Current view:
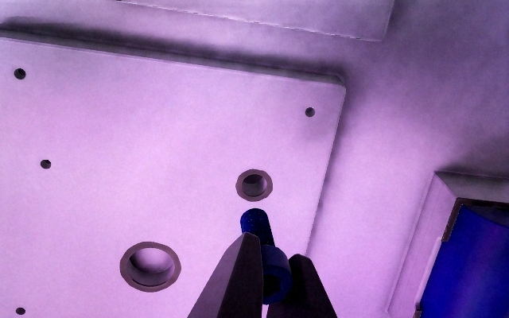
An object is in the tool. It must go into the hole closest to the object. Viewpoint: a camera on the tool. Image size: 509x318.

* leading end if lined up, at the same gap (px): [264, 233]
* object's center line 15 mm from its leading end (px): [259, 250]
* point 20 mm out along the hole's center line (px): [260, 215]

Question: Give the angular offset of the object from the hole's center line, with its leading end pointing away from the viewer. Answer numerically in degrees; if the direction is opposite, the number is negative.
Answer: -3

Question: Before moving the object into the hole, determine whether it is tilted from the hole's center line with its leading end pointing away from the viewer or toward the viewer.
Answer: toward
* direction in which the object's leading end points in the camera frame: [-0.11, -0.47, 0.88]
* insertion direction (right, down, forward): [-0.10, -0.42, 0.90]
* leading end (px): [253, 218]
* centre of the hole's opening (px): [254, 185]
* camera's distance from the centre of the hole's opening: 18.7 cm
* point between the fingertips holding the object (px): [262, 252]

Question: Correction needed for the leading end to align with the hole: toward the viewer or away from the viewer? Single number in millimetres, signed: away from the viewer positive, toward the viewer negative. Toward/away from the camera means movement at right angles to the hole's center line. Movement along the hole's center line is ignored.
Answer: 6

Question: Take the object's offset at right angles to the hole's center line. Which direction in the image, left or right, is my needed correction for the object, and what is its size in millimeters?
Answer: Right, 2 mm

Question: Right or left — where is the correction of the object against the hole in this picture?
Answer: Right
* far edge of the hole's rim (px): [256, 196]
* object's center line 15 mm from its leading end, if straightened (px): [259, 248]
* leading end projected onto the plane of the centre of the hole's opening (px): [244, 172]
